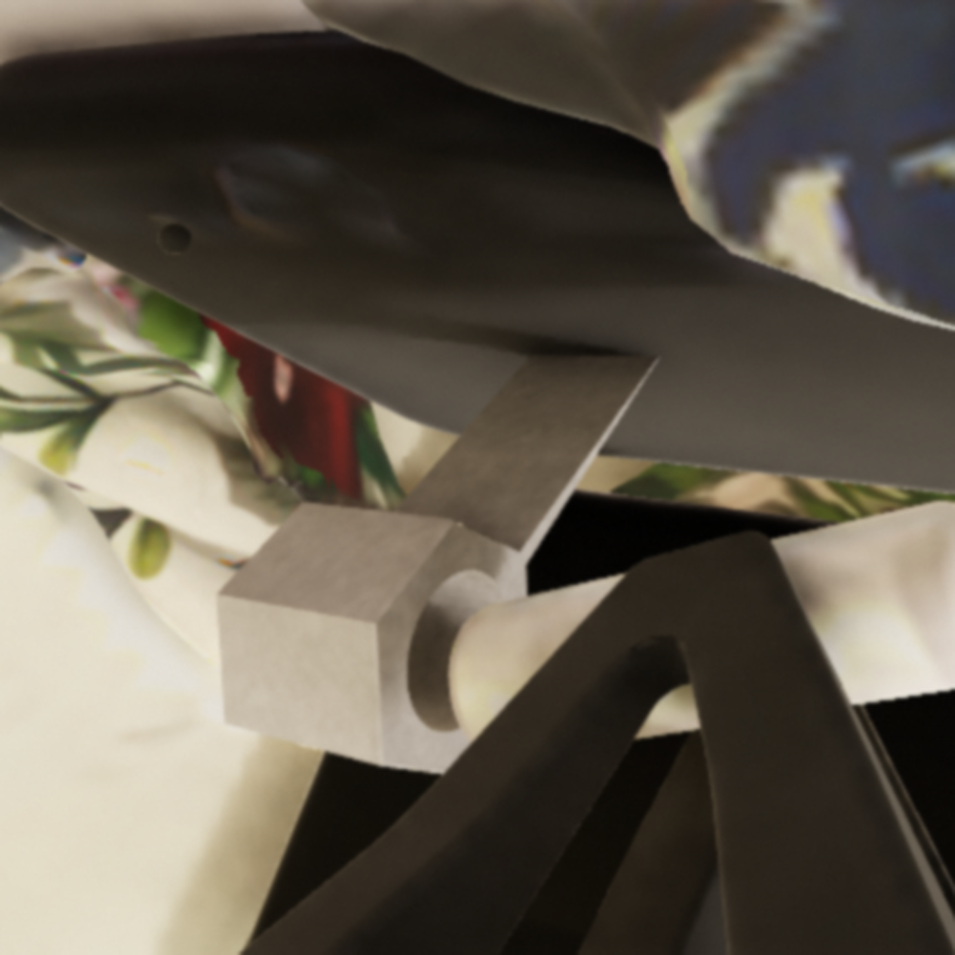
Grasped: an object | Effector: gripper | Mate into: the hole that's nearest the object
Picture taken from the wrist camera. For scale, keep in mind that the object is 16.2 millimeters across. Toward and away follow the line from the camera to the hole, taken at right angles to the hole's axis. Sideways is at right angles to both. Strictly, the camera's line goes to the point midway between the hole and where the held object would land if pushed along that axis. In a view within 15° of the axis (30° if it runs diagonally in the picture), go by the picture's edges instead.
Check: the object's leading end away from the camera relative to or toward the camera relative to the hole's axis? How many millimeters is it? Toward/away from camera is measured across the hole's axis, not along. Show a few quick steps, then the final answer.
Leading end at (482, 683), hole at (461, 649)
Gap along the axis ≈ 7.4 mm
Pushed straight in, it lands at (431, 672)
Its miss has a component of 23.3 px toward the camera
Scale that way ≈ 5.31 px/mm
Offset = 23.3 / 5.31 = 4.4 mm
Answer: 4.4 mm toward
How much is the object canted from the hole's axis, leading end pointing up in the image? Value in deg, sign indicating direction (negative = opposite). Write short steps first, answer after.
Leading end at (482, 683)
50 mm back along its center line: (912, 599)
If it were straight, that would be at (929, 776)
The difference has a component of 169.6 px up in the image
At about 11.56 px/mm, that's 169.6 / 11.56 = 14.7 mm
Its back end leans asin(14.7 / 50) = 17° that way, so its leading end points down in the image
Answer: -17
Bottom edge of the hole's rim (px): (440, 732)
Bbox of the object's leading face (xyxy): [439, 616, 521, 753]
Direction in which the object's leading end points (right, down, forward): [-0.87, 0.30, 0.39]
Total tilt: 17°
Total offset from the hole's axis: 5.4 mm
